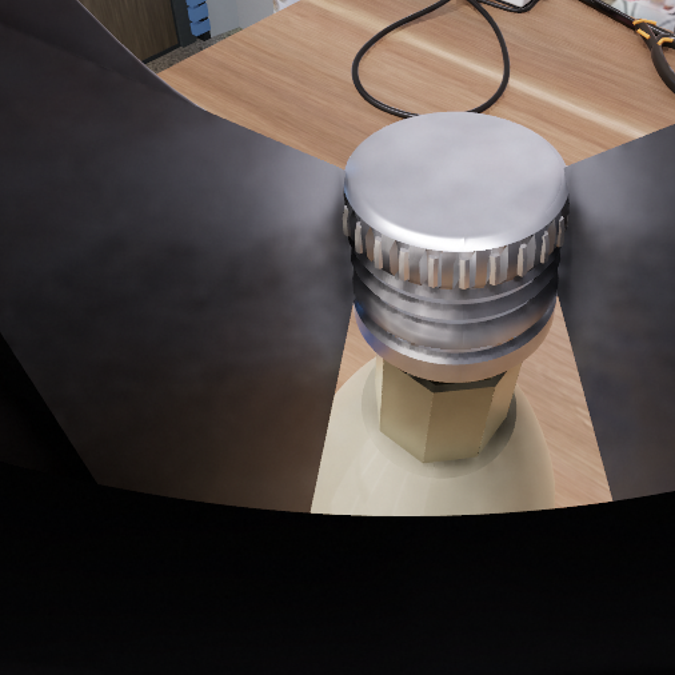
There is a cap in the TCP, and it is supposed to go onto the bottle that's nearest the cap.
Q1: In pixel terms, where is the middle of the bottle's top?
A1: (452, 326)
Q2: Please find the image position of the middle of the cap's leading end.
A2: (454, 303)
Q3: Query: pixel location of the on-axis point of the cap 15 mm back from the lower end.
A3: (455, 238)
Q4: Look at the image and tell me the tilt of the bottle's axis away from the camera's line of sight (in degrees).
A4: 37
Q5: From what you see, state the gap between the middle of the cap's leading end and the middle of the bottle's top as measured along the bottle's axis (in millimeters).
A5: 11.3
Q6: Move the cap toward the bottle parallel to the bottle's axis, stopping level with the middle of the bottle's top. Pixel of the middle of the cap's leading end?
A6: (448, 342)
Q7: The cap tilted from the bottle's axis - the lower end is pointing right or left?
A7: right
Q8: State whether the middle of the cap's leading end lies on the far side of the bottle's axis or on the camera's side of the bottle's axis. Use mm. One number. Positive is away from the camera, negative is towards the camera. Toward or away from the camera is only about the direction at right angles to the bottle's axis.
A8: -3.5
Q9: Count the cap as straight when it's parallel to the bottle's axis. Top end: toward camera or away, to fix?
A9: toward
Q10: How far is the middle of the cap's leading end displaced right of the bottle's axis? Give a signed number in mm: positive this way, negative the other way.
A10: -0.2
